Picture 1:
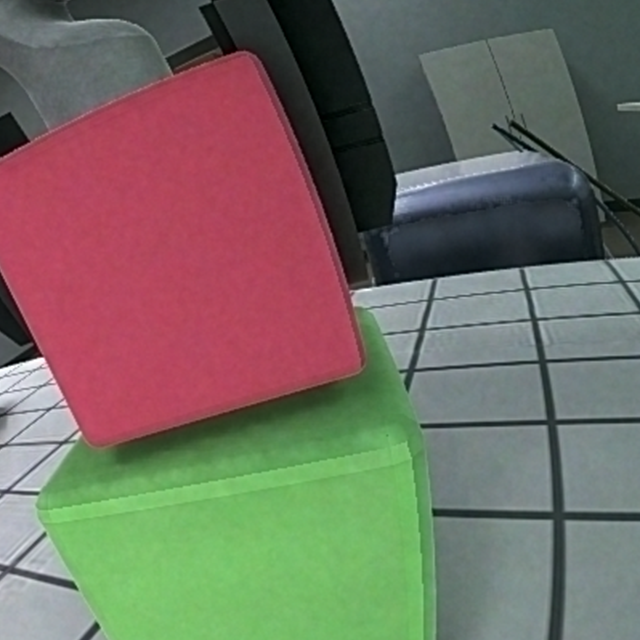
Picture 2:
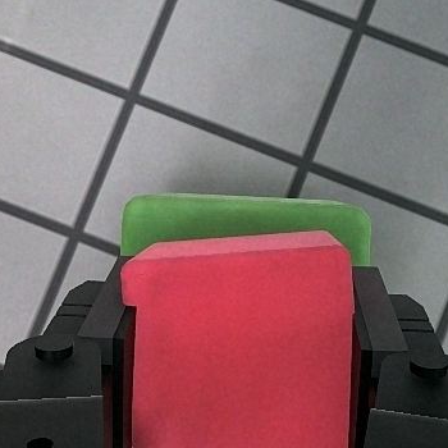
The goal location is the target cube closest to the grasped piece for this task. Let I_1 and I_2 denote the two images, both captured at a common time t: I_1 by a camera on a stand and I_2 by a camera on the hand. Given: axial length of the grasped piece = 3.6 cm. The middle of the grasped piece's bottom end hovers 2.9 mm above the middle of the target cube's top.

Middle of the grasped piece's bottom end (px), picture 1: [225, 362]
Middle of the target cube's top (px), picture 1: [225, 381]
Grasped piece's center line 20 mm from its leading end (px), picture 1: [173, 231]
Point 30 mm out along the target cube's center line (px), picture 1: [145, 186]
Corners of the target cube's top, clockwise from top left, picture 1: [128, 364], [363, 299], [414, 422], [26, 498]
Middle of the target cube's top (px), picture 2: [241, 325]
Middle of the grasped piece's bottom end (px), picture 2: [246, 329]
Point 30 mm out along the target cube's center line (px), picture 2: [237, 356]
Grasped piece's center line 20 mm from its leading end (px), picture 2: [245, 351]
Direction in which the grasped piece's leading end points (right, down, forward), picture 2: [0.00, 0.03, 1.00]
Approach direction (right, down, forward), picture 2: [0.00, 0.05, 1.00]
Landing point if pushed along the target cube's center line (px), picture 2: [247, 327]
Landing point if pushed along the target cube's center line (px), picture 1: [232, 380]

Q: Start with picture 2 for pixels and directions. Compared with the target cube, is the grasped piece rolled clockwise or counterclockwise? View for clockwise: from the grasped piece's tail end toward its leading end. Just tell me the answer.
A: Counterclockwise

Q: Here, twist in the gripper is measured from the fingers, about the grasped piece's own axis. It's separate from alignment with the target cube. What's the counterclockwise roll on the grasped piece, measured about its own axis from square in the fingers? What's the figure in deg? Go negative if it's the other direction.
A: 7

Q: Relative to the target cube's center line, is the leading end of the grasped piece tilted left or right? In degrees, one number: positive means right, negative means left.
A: 0

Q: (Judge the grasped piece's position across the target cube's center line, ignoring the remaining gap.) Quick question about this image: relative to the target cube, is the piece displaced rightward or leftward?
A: It's displaced rightward.

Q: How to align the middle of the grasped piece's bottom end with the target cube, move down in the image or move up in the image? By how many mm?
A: 0.3 mm up

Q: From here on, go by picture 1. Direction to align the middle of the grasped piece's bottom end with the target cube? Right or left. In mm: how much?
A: 1.0 mm left

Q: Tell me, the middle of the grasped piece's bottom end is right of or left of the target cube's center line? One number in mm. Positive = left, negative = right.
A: -1.0
